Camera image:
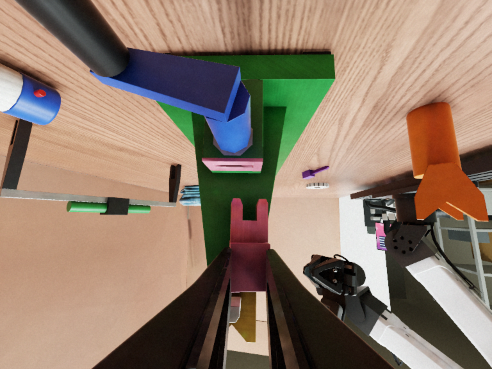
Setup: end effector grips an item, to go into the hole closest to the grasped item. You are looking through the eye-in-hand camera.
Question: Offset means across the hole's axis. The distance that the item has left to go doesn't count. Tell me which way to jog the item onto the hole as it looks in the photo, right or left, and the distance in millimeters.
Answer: Left, 9 millimeters

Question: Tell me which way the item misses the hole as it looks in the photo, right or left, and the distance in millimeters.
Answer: Right, 9 millimeters
